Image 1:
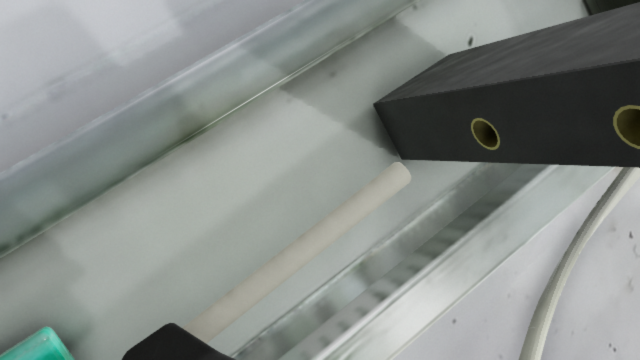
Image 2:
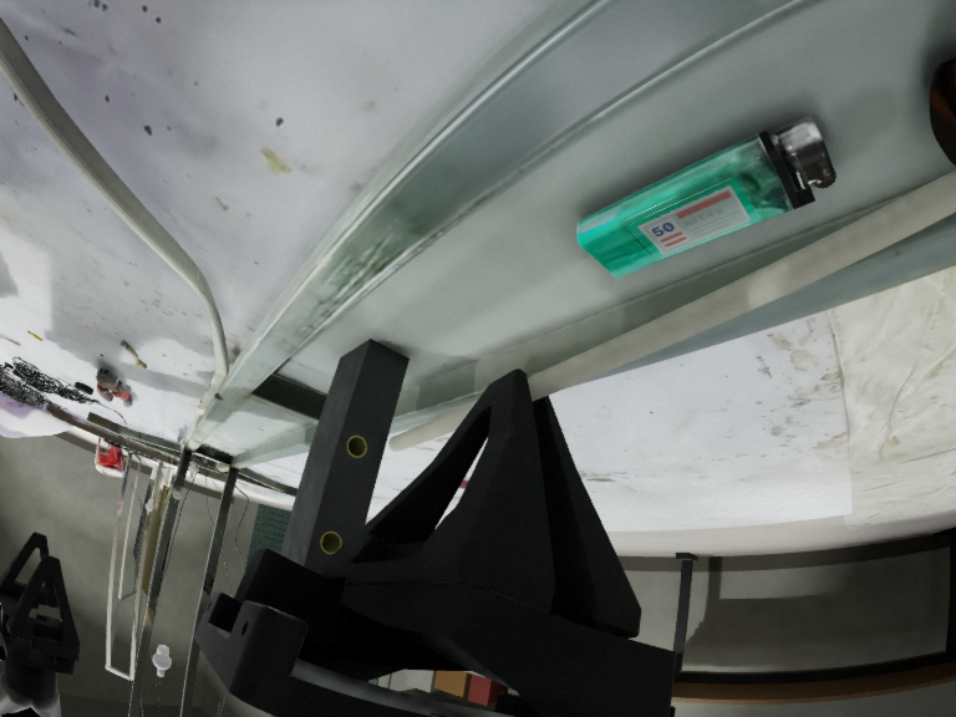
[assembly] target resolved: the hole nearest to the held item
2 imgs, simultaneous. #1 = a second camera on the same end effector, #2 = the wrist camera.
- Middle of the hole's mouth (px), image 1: x=485, y=134
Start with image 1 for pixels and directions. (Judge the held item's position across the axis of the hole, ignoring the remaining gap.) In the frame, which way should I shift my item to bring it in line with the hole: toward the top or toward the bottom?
bottom
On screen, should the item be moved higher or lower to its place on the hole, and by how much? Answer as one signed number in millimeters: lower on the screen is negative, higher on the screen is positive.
-5.3 mm
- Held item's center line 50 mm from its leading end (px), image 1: x=264, y=280
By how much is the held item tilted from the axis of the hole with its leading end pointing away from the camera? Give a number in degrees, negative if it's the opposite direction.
-5
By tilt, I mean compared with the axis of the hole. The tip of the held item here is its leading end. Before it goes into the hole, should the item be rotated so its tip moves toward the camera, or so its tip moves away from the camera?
It should be rotated so its tip moves away from the camera.
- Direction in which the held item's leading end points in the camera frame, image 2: [-0.60, 0.33, 0.73]
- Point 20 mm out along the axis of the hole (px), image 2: x=374, y=443
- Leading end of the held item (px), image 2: x=395, y=444
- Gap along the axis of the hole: 29.7 mm
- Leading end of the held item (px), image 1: x=403, y=170
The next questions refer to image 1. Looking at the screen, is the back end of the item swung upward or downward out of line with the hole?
downward
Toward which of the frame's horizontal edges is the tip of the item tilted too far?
Toward the top edge
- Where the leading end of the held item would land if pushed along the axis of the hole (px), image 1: x=476, y=118
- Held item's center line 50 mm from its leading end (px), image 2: x=457, y=419
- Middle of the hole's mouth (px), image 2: x=357, y=446
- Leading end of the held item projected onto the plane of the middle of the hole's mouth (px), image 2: x=366, y=449
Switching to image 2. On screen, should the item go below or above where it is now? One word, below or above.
above
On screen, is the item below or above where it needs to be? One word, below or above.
below
